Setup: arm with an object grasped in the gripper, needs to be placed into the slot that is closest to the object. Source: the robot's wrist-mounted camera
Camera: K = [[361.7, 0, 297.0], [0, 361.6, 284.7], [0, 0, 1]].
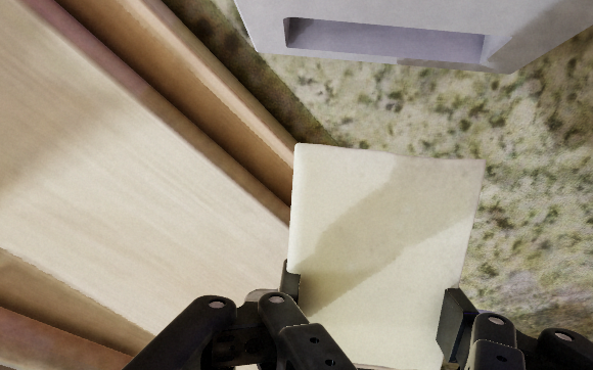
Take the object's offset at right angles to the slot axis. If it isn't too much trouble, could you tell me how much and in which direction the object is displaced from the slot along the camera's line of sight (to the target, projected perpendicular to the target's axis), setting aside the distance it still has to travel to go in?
9.8 mm away from the camera
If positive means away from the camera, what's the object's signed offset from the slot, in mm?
+9.8 mm
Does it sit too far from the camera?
Yes.
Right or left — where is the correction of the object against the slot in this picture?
Left
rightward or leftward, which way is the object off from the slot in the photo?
rightward
